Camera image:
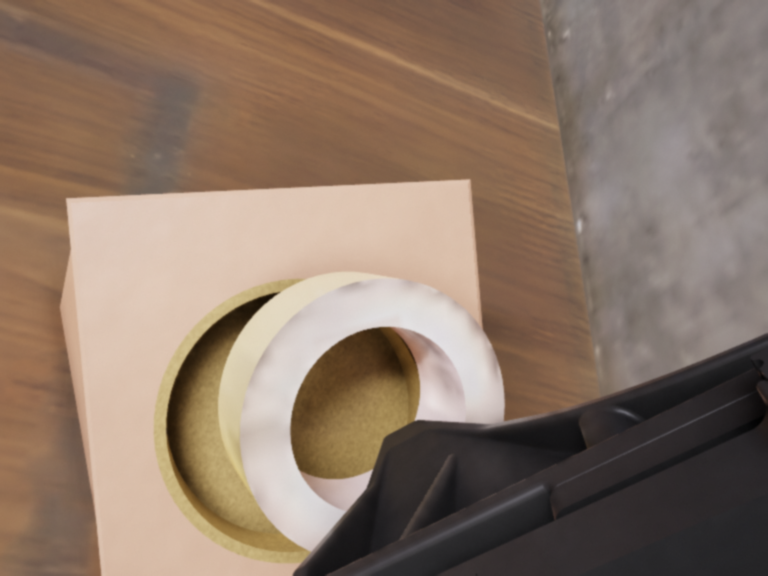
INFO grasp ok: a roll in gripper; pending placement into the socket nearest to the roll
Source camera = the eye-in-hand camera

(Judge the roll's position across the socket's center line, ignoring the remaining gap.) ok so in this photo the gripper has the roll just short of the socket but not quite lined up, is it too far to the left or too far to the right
too far to the right
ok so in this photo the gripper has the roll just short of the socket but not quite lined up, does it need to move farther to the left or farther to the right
farther to the left
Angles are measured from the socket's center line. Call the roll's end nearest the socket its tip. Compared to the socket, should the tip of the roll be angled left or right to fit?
Right.
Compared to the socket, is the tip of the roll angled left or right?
Left.
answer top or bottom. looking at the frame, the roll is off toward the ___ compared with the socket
top
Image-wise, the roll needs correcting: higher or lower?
Lower
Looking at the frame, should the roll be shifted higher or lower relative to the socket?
Lower
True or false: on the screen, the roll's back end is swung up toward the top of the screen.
False
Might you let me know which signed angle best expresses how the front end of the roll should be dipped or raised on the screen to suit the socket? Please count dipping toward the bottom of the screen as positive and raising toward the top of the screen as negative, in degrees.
+5°
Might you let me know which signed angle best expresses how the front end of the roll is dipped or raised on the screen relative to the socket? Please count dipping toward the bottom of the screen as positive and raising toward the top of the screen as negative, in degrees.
-5°
